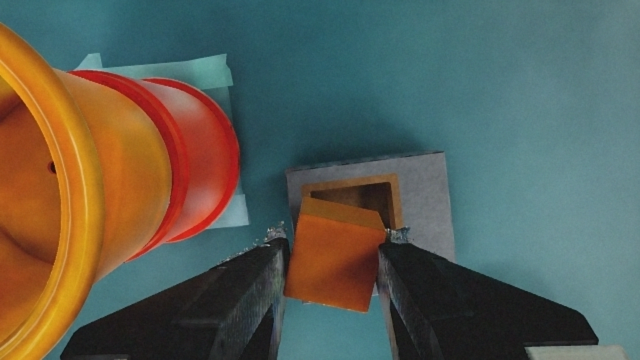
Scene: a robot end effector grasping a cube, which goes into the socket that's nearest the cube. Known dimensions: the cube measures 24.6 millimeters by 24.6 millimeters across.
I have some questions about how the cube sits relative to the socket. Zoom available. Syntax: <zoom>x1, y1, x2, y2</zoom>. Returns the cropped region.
<zoom>210, 80, 460, 330</zoom>
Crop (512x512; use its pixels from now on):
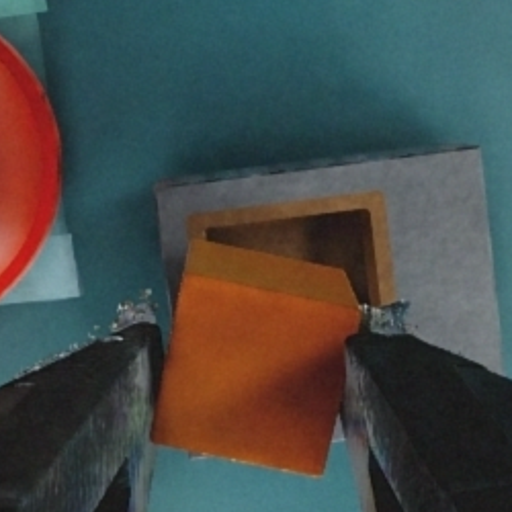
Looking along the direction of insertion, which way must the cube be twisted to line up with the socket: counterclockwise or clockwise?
counterclockwise
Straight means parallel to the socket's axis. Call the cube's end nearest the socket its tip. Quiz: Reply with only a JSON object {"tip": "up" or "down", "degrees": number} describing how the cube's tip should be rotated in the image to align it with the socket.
{"tip": "down", "degrees": 5}
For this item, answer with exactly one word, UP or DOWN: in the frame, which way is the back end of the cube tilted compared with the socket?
DOWN
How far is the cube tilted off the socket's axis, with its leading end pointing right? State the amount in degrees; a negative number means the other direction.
1
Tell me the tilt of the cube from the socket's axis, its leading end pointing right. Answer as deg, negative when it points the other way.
1
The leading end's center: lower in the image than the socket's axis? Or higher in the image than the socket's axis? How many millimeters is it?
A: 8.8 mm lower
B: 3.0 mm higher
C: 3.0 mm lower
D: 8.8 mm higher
C
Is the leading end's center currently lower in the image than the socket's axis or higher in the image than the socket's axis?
Lower
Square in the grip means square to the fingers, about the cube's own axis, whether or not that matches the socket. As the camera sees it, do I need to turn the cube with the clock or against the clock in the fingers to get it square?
against
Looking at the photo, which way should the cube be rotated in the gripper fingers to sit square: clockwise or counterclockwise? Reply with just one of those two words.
counterclockwise
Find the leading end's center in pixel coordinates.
[251, 327]
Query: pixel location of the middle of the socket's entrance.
[296, 300]
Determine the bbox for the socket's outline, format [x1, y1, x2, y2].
[202, 207, 388, 393]
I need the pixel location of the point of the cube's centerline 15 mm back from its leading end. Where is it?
[253, 356]
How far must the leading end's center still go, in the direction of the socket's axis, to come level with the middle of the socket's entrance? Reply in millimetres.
Unclear from nearly end-on: probably 0 to 16 mm. A side view would help.
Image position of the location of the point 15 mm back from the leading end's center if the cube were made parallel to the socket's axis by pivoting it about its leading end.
[254, 346]
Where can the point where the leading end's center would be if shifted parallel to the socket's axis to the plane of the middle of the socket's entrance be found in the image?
[250, 318]
